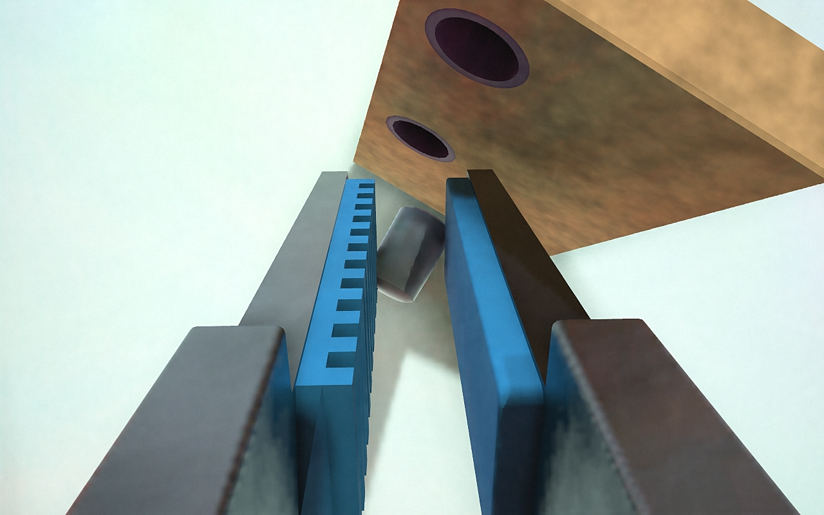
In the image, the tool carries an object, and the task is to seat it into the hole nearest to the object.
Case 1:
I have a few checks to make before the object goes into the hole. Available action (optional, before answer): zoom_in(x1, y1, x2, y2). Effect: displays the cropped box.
zoom_in(330, 30, 630, 330)
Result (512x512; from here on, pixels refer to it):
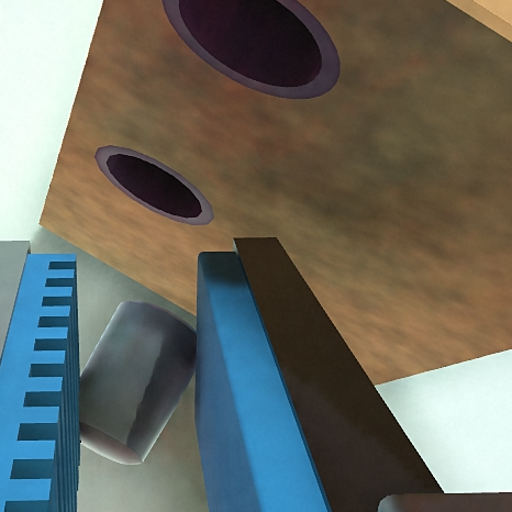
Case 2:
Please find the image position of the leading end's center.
x=164, y=322
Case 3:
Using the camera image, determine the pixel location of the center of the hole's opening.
x=153, y=186
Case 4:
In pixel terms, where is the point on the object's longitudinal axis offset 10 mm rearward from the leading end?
x=111, y=422
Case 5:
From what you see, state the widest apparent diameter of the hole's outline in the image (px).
108
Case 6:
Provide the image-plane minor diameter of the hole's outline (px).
37
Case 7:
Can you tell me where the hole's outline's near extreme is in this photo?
x=161, y=168
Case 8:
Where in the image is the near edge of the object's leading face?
x=174, y=309
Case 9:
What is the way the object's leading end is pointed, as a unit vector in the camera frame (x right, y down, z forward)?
[0.46, -0.85, 0.24]
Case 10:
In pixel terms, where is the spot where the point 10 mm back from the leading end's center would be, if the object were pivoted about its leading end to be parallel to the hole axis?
x=109, y=423
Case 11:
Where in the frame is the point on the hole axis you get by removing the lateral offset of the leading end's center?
x=94, y=291
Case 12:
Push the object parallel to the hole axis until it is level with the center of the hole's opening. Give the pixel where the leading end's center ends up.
x=224, y=214
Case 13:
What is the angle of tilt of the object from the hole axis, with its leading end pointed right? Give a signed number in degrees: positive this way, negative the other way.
0
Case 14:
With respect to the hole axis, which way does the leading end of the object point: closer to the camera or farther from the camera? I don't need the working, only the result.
Farther
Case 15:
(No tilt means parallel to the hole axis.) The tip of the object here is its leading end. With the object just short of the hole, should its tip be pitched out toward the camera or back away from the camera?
Out toward the camera
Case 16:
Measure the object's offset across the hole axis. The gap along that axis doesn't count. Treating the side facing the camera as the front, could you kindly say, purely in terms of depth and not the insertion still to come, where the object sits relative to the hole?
In front of it
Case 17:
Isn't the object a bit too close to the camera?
Yes
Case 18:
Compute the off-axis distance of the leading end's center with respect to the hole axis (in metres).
0.0073
